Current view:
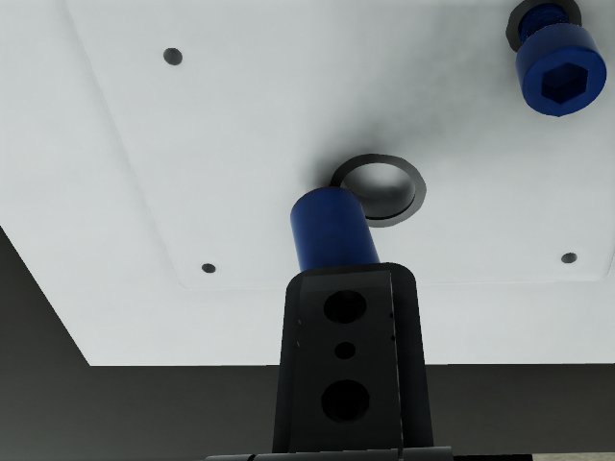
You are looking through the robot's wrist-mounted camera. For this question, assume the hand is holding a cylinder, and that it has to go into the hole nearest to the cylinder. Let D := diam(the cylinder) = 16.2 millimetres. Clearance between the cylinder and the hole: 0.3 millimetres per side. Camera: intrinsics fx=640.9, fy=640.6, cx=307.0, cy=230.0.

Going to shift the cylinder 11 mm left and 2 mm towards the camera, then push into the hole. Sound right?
No. That move goes the wrong way. Swing the cylinder's tail end 13 degrees left and 2 degrees away from the camera, pivoting on its leading end. Move the cylinder 11 mm right and 2 mm towards the camera. Then push it straight in.
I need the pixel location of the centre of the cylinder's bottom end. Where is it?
[325, 213]
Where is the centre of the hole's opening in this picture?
[377, 192]
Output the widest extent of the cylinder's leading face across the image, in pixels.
73 px
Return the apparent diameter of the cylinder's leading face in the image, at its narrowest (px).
54 px
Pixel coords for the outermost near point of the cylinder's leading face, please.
[325, 185]
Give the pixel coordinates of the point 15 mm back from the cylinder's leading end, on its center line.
[338, 260]
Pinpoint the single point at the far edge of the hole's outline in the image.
[375, 220]
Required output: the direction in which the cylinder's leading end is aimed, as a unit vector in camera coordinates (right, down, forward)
[-0.15, -0.66, 0.73]
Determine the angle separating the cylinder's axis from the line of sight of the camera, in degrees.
42 degrees
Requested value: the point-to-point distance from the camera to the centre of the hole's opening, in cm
14.6 cm
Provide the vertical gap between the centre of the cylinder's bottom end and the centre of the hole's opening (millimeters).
6 mm
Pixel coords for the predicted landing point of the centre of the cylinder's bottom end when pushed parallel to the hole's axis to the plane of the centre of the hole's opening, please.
[327, 196]
